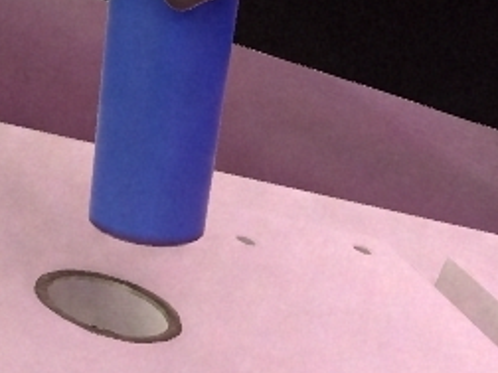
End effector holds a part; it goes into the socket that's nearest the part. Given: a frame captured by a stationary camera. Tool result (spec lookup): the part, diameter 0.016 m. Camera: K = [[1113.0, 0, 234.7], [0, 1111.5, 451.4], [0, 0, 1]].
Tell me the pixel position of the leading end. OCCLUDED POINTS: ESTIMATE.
[146, 227]
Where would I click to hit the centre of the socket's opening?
[109, 305]
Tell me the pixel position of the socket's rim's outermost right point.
[169, 324]
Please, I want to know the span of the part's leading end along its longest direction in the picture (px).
117 px
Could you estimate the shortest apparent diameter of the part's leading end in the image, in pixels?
38 px
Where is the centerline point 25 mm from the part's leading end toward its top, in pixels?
[169, 37]
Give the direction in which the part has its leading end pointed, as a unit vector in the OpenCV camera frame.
[-0.15, 0.86, 0.49]
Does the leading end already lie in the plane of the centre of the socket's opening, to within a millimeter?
no
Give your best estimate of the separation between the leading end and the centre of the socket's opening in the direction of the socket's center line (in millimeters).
13 mm
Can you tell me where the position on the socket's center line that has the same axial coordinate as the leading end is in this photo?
[134, 223]
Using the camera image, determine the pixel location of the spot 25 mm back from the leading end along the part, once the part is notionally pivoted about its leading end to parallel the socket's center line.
[202, 45]
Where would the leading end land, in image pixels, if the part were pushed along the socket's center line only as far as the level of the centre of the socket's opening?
[120, 308]
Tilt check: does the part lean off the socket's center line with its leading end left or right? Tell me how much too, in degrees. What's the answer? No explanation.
right, 10°
